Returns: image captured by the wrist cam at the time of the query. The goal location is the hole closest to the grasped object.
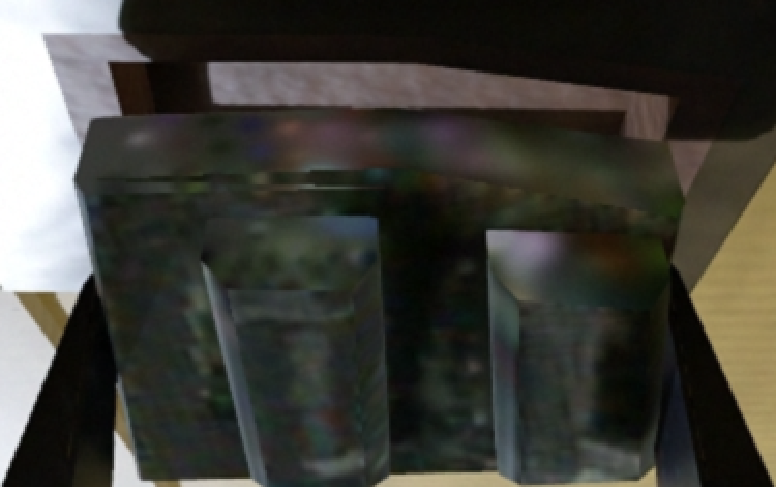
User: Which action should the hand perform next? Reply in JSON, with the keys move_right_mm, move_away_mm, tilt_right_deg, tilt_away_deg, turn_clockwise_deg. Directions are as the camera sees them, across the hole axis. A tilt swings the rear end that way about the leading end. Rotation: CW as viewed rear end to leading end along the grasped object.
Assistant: {"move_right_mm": 0.7, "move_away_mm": 0.0, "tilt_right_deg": -1, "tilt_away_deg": 21, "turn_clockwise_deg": 2}
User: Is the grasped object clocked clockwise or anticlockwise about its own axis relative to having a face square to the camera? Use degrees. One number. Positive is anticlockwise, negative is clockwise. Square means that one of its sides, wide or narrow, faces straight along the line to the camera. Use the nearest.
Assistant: -1
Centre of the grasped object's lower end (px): (383, 269)
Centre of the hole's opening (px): (390, 179)
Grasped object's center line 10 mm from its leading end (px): (384, 340)
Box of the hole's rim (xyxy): [107, 61, 678, 268]
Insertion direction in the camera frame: [-0.01, -0.88, 0.47]
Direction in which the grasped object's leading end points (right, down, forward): [-0.03, -0.66, 0.75]
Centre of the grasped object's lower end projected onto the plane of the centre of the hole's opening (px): (384, 179)
